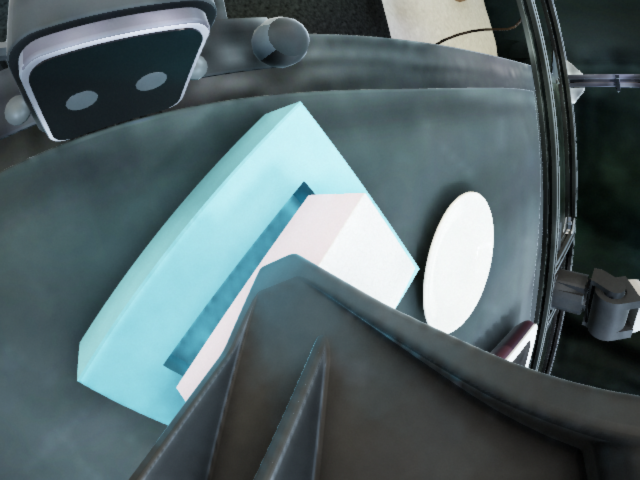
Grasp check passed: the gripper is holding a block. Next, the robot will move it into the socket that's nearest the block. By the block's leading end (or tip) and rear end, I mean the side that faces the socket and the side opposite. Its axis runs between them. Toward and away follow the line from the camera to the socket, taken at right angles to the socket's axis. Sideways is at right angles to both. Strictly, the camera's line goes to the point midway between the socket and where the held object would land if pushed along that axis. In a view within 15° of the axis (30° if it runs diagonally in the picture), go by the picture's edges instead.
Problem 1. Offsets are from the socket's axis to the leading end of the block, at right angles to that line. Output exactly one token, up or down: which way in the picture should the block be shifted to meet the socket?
up

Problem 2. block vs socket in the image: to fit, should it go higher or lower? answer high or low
high

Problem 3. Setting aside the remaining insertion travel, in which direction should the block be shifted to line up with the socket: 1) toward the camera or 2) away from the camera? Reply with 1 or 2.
1

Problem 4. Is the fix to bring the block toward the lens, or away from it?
Toward the lens, 2.2 mm.

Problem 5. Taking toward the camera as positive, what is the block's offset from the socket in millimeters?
-2.2 mm

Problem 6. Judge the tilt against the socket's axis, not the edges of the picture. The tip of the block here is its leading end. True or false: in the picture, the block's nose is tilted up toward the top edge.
False

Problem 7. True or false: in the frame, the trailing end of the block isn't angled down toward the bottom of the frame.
True
